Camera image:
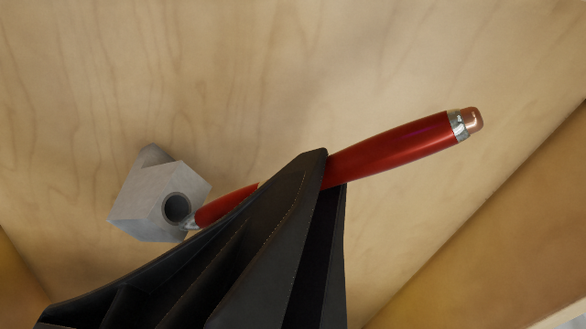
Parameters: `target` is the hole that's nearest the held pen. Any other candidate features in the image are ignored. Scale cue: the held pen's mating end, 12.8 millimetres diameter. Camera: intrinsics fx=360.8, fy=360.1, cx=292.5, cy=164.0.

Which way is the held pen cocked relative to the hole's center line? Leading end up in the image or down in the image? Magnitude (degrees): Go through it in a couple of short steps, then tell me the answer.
Leading end at [181, 226]
50 mm back along its center line: [261, 197]
If it were straight, that would be at [254, 225]
The difference has a component of 27.7 px up in the image
At about 2.5 px/mm, that's 27.7 / 2.5 = 11.1 mm
Its back end leans asin(11.1 / 50) = 13° that way, so its leading end points down in the image
So: 13° down
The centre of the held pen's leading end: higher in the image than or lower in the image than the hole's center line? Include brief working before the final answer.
Leading end at [181, 226], hole at [176, 208]
Gap along the axis ≈ 2.4 mm
Pushed straight in, it lands at [178, 226]
Its miss has a component of 17.9 px down in the image
Scale that way ≈ 2.08 px/mm
Offset = 17.9 / 2.08 = 8.6 mm
So: Lower
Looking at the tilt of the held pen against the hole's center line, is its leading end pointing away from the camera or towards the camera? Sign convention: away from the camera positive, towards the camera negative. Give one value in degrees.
-7
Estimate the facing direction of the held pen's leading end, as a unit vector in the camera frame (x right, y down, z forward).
[-0.81, 0.32, 0.49]
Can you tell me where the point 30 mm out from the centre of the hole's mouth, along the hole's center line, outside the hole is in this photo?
[216, 205]
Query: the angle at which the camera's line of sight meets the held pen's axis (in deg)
42
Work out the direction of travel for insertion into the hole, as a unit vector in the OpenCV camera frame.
[-0.77, 0.12, 0.63]
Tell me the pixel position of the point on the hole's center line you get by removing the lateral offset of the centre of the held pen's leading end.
[179, 208]
